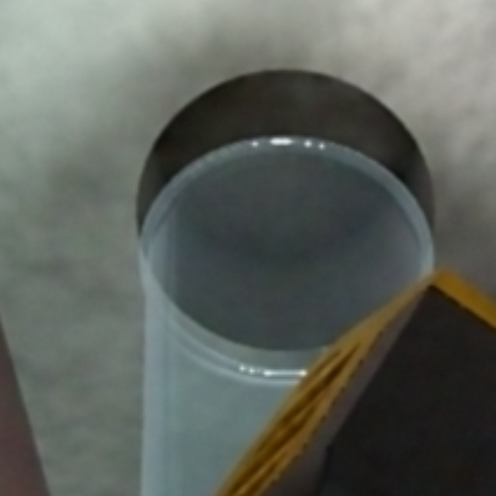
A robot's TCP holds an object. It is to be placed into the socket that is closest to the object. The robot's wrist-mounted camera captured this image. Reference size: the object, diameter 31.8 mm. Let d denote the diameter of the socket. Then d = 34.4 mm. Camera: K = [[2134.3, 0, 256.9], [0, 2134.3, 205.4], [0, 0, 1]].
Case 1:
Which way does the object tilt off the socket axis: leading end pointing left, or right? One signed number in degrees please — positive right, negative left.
1
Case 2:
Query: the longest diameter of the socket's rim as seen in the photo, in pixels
299
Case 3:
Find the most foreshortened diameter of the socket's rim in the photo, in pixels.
281
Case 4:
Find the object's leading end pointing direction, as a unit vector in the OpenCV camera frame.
[0.03, -0.55, 0.84]
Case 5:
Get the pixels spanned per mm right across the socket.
8.7
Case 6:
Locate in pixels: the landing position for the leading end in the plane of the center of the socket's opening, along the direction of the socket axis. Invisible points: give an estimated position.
(285, 211)
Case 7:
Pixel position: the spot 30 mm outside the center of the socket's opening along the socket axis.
(285, 311)
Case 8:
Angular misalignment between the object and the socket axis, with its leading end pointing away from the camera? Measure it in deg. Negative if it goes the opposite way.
-14
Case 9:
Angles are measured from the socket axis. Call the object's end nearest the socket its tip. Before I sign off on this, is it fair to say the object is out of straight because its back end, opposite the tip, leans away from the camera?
Yes
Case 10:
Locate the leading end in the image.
(286, 259)
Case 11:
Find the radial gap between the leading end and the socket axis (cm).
0.02
